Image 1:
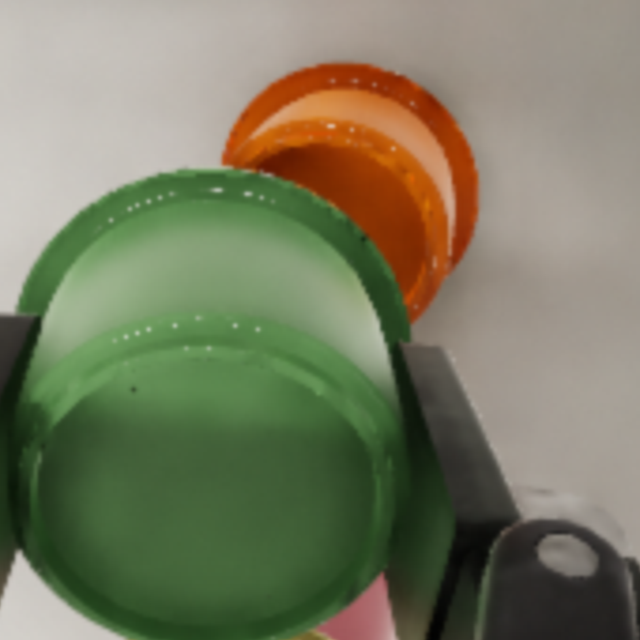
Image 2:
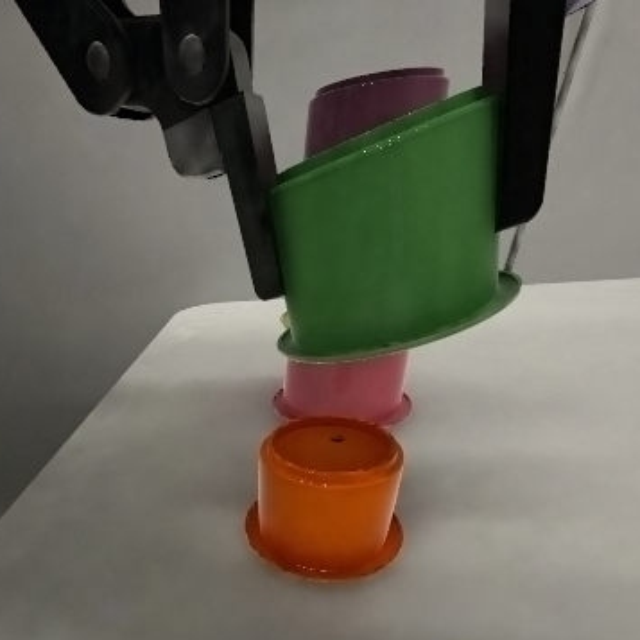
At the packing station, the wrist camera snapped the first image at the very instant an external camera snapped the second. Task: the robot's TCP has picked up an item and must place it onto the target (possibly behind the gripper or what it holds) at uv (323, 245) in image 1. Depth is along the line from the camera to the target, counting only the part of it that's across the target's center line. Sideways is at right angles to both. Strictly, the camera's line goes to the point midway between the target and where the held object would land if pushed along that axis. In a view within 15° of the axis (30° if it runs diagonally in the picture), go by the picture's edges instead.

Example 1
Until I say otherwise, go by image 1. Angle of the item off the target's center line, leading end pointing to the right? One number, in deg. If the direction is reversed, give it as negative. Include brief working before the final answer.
Leading end at (211, 359)
30 mm back along its center line: (206, 481)
If it were straight, that would be at (139, 478)
The difference has a component of 60.5 px to the right
At about 9.13 px/mm, that's 60.5 / 9.13 = 6.6 mm
Its rear end leans asin(6.6 / 30) = 13° that way, so its leading end points to the left
Final answer: -13
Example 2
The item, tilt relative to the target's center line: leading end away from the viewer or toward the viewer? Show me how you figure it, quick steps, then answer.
Leading end at (211, 359)
30 mm back along its center line: (206, 481)
If it were straight, that would be at (139, 478)
The difference has a component of 24.2 px toward the viewer
At about 7.13 px/mm, that's 24.2 / 7.13 = 3.4 mm
Its rear end leans asin(3.4 / 30) = 7° that way, so its leading end points away from the viewer
Final answer: Away
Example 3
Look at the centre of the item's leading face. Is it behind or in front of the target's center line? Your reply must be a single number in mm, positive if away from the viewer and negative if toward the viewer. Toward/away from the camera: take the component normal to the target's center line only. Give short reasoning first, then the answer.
Image 1: leading end at (211, 359), target at (323, 245)
Image 2: leading end at (385, 319), target at (330, 441)
Let g be the gap along the axis, d the offset away from image 1's camera, and s the offset to the right in image 1
s ≈ -6.6 mm
In image 1 it looks 20.6 mm out along the axis: 0.36 g + 0.93 d + 0.06 s = 20.6
In image 2 it looks 31.0 mm out along the axis: 0.89 g + 0.43 d + 0.17 s = 31.0
Solving: g = 31.0 mm, d = 10.6 mm
Final answer: 10.6
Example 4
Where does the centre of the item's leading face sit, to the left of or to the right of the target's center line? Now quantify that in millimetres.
Left, 6.6 mm
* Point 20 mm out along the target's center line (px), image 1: (301, 291)
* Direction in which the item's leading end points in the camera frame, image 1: [0.08, -0.50, 0.86]
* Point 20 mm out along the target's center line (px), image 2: (338, 373)
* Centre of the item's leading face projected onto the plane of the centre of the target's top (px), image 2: (366, 431)
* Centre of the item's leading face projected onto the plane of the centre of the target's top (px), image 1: (260, 277)
